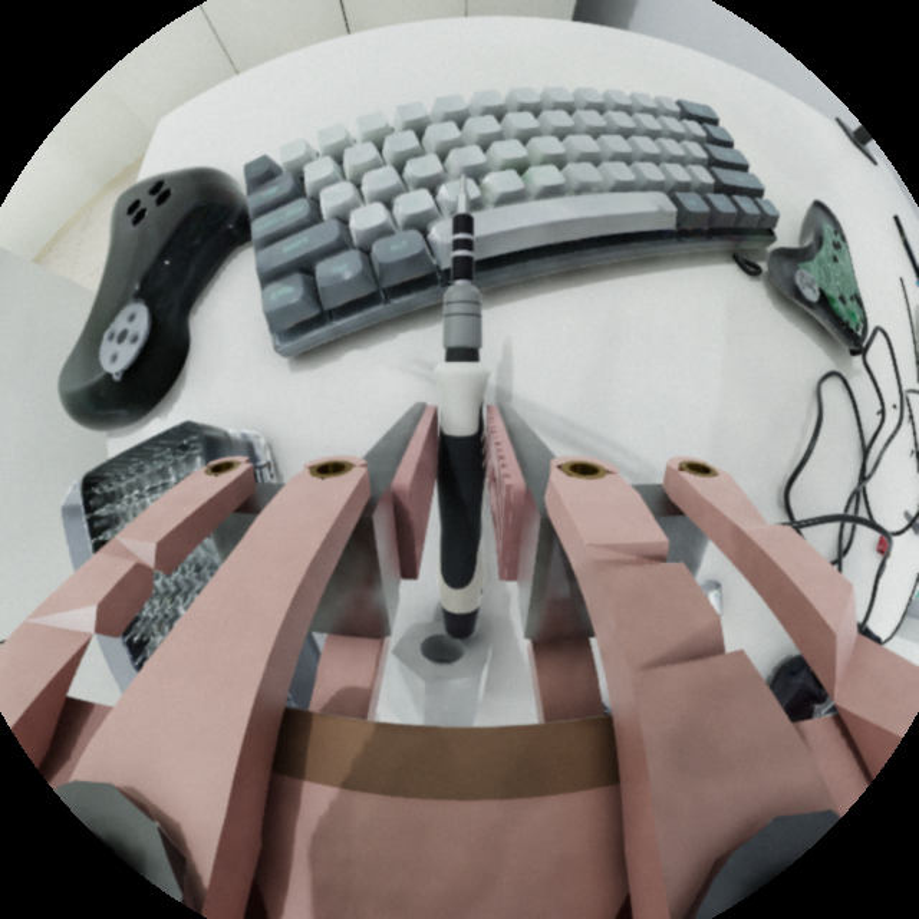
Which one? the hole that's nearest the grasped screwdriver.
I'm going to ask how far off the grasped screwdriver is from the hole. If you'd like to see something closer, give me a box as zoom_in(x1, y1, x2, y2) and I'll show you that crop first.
zoom_in(370, 500, 560, 690)
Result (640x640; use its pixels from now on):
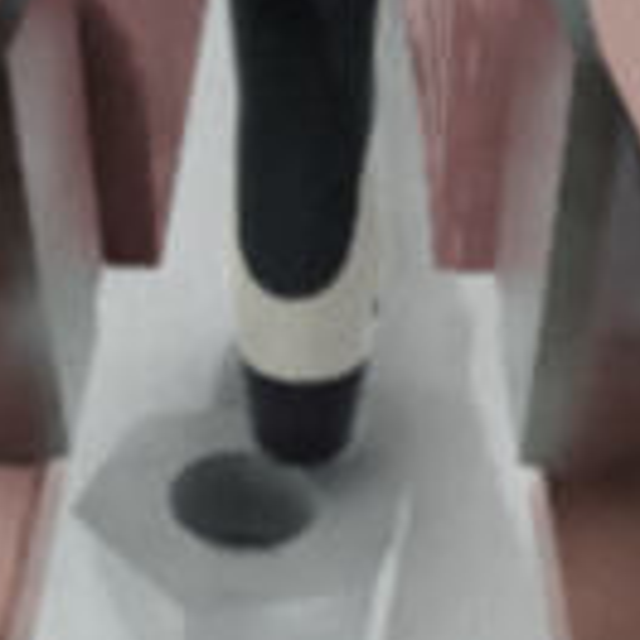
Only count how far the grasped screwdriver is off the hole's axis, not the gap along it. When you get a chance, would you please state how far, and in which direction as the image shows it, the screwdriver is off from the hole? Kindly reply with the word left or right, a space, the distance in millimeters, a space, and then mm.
right 6 mm
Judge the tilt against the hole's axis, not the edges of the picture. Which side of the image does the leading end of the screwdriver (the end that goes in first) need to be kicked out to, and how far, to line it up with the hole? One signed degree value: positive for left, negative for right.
4°
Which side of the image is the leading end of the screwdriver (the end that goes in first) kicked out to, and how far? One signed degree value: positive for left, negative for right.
-4°
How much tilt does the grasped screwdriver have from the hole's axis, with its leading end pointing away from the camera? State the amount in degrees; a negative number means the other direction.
+1
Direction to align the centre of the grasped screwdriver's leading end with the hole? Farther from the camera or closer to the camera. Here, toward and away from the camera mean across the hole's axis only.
closer
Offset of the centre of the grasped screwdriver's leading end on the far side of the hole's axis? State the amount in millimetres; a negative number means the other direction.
+8
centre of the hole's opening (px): (244, 498)
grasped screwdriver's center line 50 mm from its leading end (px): (307, 32)
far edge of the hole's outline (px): (250, 451)
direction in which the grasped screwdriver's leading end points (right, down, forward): [-0.01, 0.97, 0.23]
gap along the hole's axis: 1 mm
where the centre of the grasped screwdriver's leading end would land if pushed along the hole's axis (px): (302, 455)
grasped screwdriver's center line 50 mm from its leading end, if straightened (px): (346, 30)
